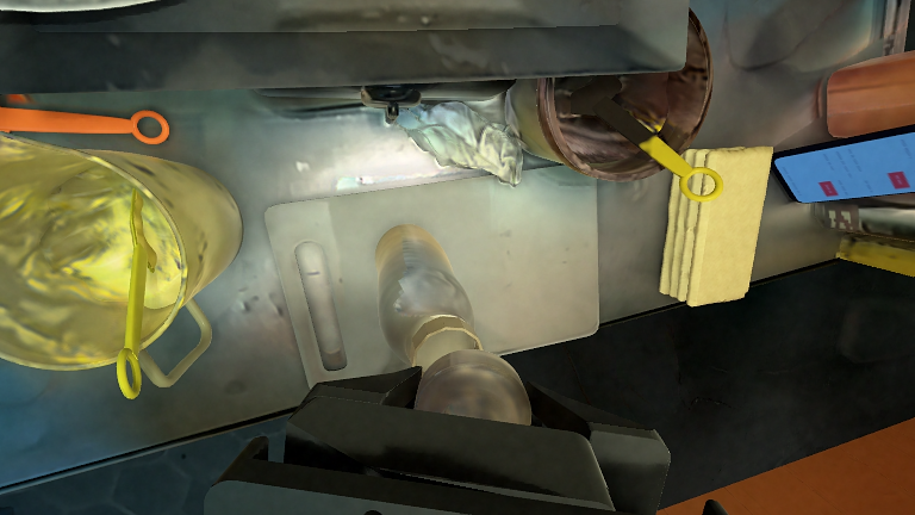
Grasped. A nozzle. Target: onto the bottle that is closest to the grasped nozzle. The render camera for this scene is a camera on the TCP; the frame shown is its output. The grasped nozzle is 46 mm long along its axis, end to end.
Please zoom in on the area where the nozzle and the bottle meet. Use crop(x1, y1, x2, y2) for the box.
crop(330, 250, 570, 490)
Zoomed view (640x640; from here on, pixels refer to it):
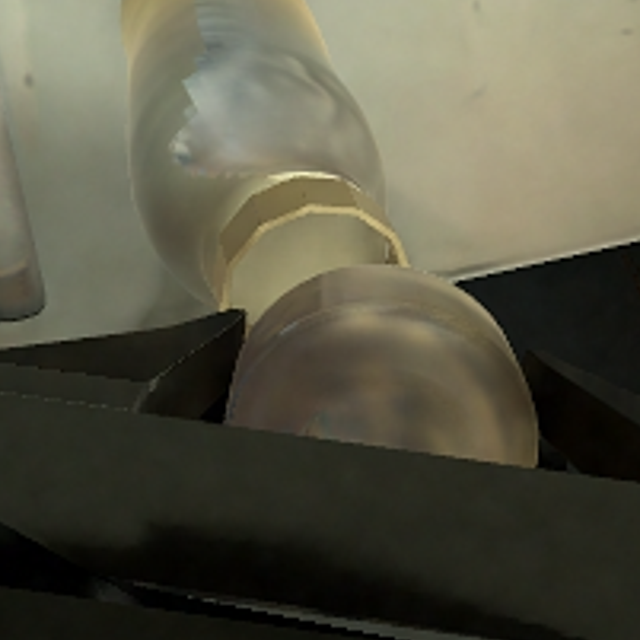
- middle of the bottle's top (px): (318, 294)
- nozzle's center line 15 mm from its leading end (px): (373, 443)
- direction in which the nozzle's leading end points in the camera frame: [0.05, -0.15, 0.99]
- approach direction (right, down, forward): [-0.21, -0.26, 0.94]
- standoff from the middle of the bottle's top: 0.0509 m
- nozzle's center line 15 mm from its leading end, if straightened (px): (401, 453)
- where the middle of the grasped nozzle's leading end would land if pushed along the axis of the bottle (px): (314, 243)
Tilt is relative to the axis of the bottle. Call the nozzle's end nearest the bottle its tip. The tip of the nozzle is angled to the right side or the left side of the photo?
It is angled to the right side.
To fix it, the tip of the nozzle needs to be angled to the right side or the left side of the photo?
It needs to be angled to the left side.
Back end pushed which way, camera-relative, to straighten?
Away from the camera.
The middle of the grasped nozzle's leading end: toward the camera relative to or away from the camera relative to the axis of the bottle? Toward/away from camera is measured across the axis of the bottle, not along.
toward
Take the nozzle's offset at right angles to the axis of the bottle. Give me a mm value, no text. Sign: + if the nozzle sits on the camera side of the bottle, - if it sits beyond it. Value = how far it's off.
10.9
